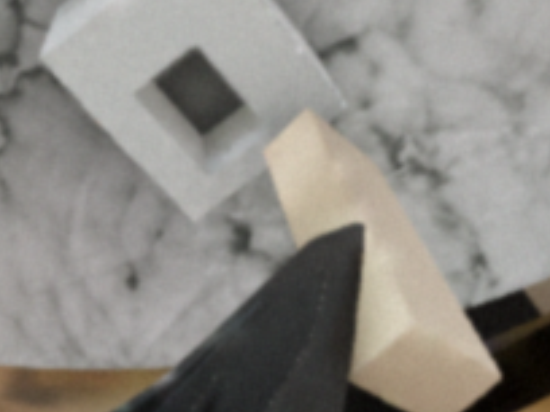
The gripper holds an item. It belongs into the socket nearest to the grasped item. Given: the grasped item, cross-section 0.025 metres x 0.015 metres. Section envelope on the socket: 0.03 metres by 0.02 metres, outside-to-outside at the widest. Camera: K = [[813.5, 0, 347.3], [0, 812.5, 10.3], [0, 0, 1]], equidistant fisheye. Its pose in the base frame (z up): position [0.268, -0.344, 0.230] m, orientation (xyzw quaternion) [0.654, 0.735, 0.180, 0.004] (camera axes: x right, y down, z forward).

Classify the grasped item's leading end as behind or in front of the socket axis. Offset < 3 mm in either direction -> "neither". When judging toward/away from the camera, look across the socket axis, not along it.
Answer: Behind
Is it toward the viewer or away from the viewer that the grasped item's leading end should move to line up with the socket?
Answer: Toward
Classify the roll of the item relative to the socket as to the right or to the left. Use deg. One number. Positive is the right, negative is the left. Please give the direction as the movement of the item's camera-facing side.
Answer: -9
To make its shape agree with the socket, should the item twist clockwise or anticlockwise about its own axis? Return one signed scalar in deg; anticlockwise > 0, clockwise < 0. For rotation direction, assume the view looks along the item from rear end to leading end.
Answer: -9
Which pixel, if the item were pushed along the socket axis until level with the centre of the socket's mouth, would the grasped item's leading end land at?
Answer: (308, 129)
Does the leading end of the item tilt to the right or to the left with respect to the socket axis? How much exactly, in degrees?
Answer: 1 deg left
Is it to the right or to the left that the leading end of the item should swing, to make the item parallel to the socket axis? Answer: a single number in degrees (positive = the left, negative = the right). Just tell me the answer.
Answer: -1
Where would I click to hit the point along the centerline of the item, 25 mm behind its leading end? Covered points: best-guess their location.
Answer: (348, 215)
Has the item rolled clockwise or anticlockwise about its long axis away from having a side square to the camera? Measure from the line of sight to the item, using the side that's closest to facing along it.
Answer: Anticlockwise
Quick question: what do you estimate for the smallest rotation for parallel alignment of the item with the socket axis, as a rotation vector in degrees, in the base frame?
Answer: [2, -4, 0]
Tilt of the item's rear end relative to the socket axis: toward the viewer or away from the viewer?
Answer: Away
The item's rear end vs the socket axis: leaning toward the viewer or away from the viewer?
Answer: Away
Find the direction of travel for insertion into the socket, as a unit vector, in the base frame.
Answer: [0.00, 0.00, -1.00]
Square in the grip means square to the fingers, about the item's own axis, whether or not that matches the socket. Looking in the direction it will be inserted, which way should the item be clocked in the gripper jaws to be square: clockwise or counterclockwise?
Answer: Clockwise
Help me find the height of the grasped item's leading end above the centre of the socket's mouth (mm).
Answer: 16.4
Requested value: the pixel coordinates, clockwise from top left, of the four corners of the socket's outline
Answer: (132, 93), (195, 44), (270, 131), (209, 177)
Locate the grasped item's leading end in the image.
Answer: (321, 157)
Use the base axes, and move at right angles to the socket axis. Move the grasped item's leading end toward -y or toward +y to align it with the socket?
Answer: -y
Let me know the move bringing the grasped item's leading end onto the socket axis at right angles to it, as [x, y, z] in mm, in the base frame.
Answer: [-3.0, -27.1, 0.0]
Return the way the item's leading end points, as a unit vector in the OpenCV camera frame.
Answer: [-0.26, -0.33, 0.91]
